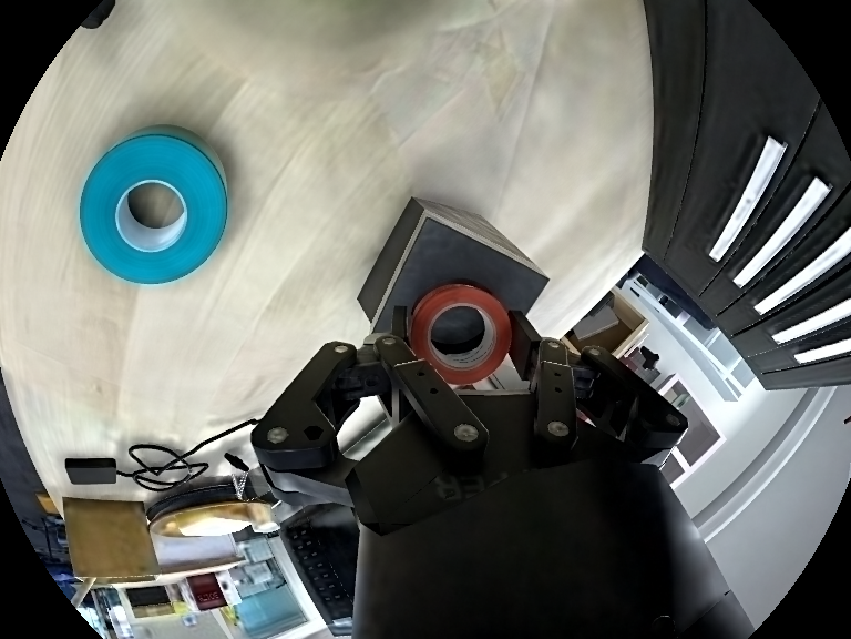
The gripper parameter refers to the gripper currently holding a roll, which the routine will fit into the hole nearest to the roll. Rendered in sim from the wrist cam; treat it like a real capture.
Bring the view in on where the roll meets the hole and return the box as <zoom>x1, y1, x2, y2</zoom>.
<zoom>380, 230, 570, 420</zoom>
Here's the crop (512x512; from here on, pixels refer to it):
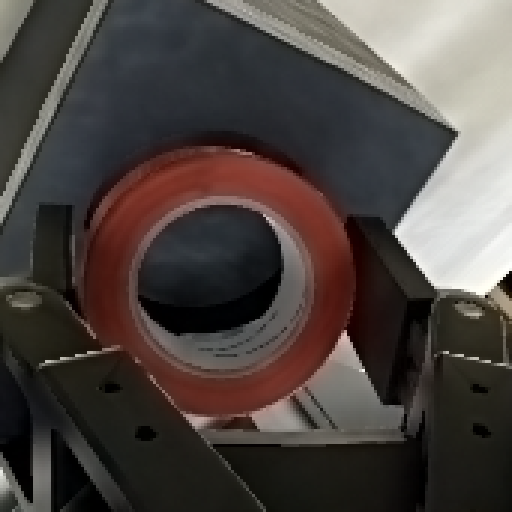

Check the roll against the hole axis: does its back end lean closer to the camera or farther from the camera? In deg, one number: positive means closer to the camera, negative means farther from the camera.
+19

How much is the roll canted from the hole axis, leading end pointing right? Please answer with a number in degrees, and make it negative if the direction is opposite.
-5

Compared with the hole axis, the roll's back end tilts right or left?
Right
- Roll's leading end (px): (207, 267)
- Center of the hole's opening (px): (203, 238)
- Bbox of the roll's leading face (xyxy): [83, 146, 327, 384]
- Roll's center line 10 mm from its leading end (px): (214, 277)
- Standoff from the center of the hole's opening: 13.9 mm
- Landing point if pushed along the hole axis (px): (199, 235)
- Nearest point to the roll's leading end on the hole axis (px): (212, 270)
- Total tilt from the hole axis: 20°
